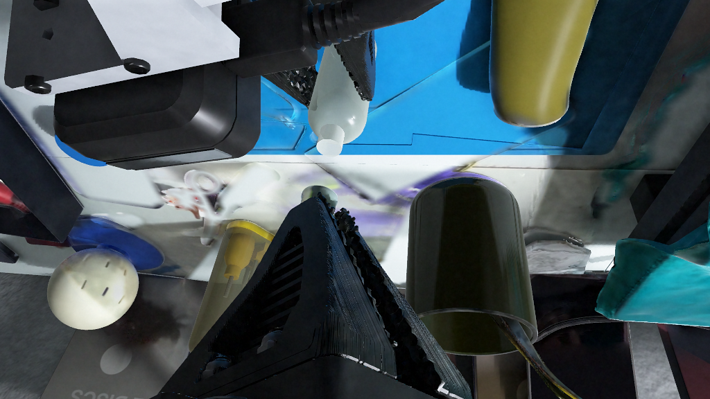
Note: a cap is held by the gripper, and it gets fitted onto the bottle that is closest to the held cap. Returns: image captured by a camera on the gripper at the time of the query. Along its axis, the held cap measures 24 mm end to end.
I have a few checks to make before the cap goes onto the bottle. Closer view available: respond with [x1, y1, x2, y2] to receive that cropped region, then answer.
[270, 120, 370, 220]
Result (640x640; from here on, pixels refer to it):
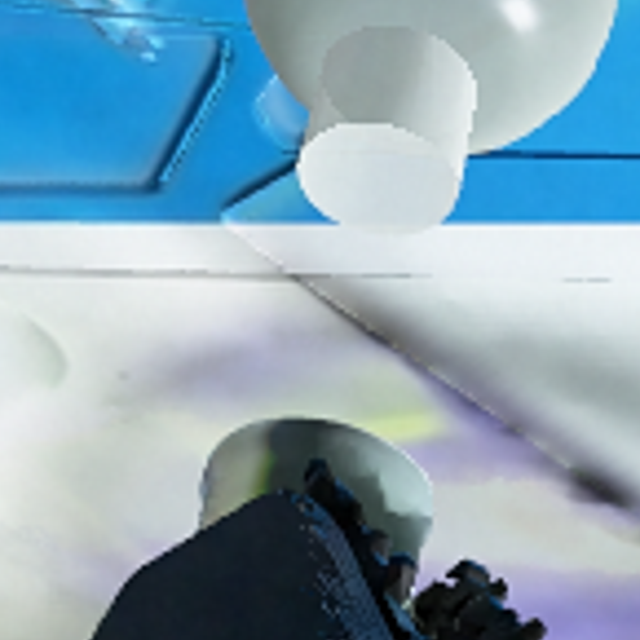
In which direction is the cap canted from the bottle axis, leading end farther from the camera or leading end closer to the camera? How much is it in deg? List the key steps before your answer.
If it were straight, the cap would be seen about 54° from end-on
It's seen about 54° from end-on
Its rear end leans 54 - 54 = 0°
Final answer: 0°
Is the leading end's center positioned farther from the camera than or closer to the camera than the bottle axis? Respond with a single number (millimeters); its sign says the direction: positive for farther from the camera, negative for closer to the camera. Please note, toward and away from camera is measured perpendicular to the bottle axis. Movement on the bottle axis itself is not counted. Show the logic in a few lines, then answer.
Leading end at (319,489), bottle at (377,180)
Gap along the axis ≈ 21.9 mm
Pushed straight on, it lands at (373,234)
Its miss has a component of 53.6 px farther from the camera
Scale that way ≈ 9.97 px/mm
Offset = 53.6 / 9.97 = 5.4 mm
Final answer: +5.4
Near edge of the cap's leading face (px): (334,419)
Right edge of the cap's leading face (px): (435,513)
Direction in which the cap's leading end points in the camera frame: [0.12, -0.80, 0.59]
